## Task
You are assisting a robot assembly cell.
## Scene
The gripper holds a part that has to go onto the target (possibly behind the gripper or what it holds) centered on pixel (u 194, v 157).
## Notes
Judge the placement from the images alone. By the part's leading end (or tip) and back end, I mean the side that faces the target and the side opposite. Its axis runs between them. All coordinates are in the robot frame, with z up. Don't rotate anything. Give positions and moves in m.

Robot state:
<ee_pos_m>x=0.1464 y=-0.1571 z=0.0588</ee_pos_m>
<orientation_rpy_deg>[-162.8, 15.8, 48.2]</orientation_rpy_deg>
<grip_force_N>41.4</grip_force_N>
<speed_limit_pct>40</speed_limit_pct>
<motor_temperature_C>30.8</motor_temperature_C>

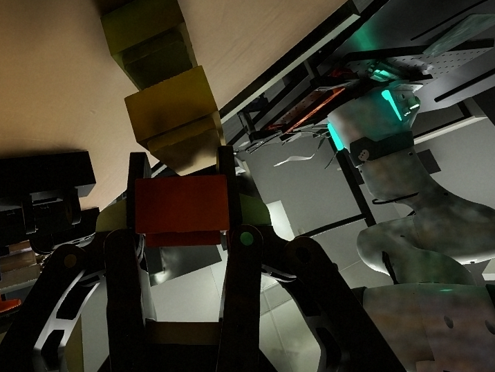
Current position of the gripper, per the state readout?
x=0.1464 y=-0.1571 z=0.0588
